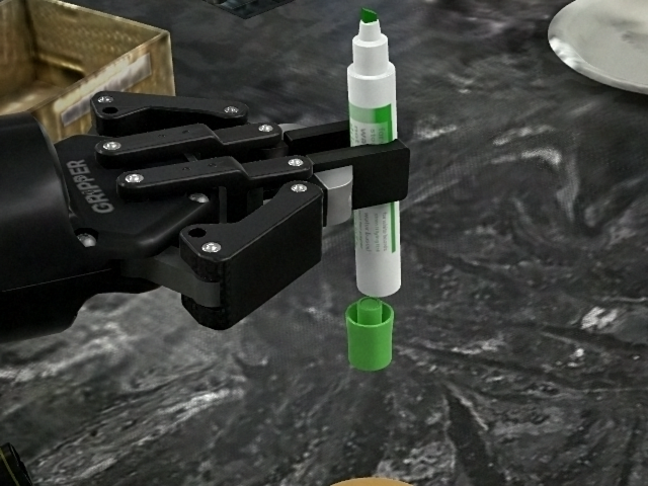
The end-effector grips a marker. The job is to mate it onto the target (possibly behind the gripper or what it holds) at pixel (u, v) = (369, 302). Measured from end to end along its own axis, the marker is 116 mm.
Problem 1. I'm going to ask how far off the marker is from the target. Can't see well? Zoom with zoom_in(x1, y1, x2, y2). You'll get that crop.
zoom_in(310, 220, 420, 330)
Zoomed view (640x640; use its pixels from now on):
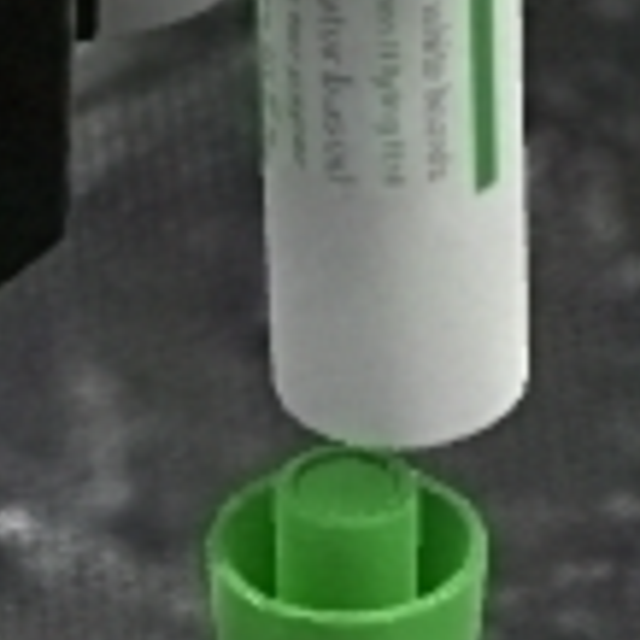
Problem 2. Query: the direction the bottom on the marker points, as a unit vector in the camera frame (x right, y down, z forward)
[0.05, 0.84, 0.54]
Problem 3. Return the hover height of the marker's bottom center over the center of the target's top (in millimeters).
6.3 mm
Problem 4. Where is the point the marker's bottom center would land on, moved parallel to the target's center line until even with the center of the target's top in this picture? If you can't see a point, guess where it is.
(402, 459)
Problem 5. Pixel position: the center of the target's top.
(346, 481)
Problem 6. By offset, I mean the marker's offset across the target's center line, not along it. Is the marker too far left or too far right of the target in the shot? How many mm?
Right, 3.8 mm
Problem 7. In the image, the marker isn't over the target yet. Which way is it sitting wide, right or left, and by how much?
Right, 3.8 mm
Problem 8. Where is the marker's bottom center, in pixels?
(401, 381)
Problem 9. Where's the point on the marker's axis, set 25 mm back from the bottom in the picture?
(389, 64)
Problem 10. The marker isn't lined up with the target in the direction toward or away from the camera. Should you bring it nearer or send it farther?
Nearer
